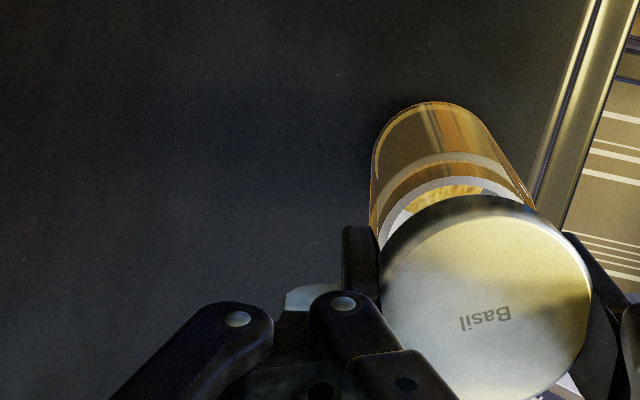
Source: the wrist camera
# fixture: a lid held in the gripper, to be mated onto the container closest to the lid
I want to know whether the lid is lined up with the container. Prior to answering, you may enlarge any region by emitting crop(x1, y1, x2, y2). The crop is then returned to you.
crop(310, 70, 640, 400)
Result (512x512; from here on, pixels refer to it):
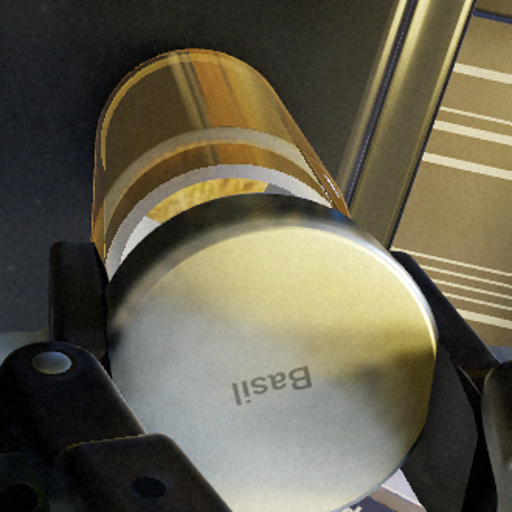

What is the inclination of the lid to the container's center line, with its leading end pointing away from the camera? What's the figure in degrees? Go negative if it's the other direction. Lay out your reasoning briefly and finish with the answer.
If it were straight, the lid would be seen about 27° from end-on
It's seen about 27° from end-on
Its rear end leans 27 - 27 = 0°
Answer: 0

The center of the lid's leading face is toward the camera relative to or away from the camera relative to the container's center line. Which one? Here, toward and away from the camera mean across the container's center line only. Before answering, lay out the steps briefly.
Leading end at (250, 342), container at (222, 257)
Gap along the axis ≈ 28.3 mm
Pushed straight on, it lands at (228, 266)
Its miss has a component of 10.1 px away from the camera
Scale that way ≈ 5.6 px/mm
Offset = 10.1 / 5.6 = 1.8 mm
Answer: away

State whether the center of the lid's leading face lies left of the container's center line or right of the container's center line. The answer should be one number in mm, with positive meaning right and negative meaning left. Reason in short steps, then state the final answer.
Leading end at (250, 342), container at (222, 257)
Gap along the axis ≈ 28.3 mm
Pushed straight on, it lands at (228, 266)
Its miss has a component of 4.0 px right
Scale that way ≈ 6.13 px/mm
Offset = 4.0 / 6.13 = 0.7 mm
Answer: +0.7

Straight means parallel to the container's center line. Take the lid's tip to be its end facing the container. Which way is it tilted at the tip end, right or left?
left

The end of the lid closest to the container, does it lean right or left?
It leans left.
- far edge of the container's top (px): (252, 367)
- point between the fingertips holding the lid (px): (222, 294)
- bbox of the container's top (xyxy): [96, 135, 351, 369]
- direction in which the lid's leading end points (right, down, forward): [0.00, -0.29, 0.96]
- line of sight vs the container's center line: 22°
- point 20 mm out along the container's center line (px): (235, 307)
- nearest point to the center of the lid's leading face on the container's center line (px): (242, 332)
